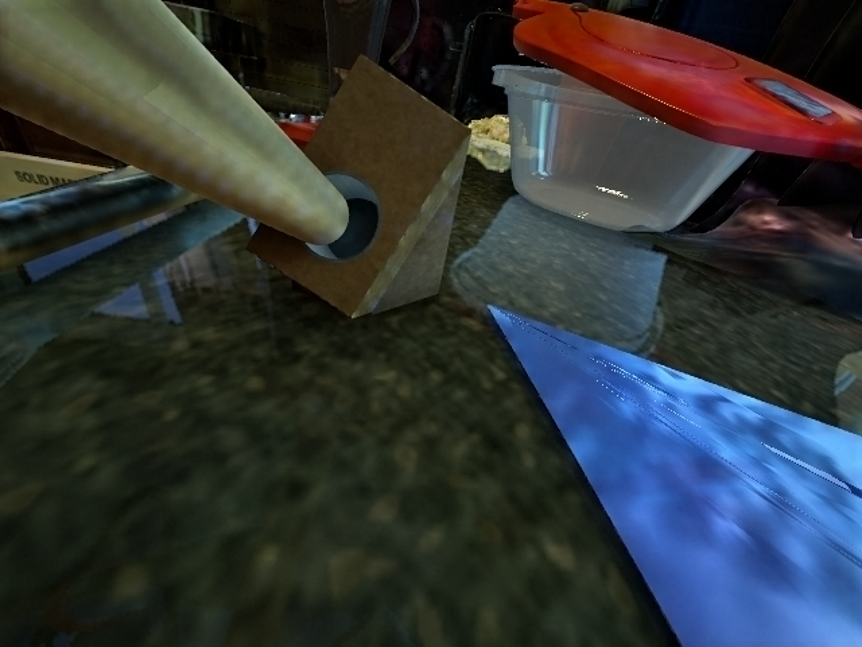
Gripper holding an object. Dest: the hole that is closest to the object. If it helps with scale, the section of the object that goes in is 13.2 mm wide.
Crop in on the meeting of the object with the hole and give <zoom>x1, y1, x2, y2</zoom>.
<zoom>200, 70, 460, 330</zoom>
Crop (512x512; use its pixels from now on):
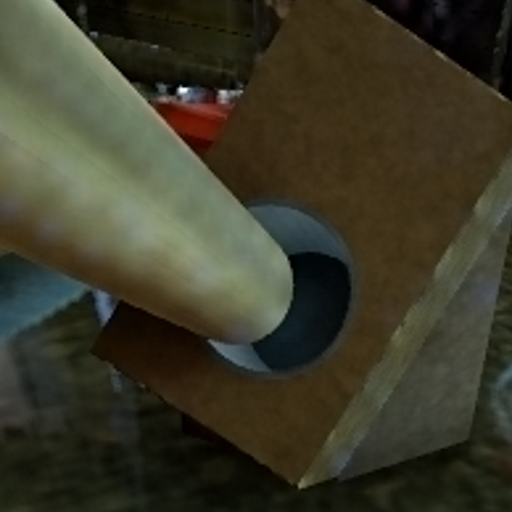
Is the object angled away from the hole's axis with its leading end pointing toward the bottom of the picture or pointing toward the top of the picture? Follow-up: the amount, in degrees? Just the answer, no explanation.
Down, 1°
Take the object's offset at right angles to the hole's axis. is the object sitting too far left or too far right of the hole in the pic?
too far left
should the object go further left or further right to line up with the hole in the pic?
further right
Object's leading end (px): (238, 287)
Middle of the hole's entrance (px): (270, 289)
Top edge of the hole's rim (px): (268, 204)
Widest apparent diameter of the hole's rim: 167 px
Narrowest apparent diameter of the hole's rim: 159 px
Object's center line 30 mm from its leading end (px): (92, 189)
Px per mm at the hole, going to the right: 8.6
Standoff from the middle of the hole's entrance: 1.8 mm
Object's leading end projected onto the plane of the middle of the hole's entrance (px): (244, 290)
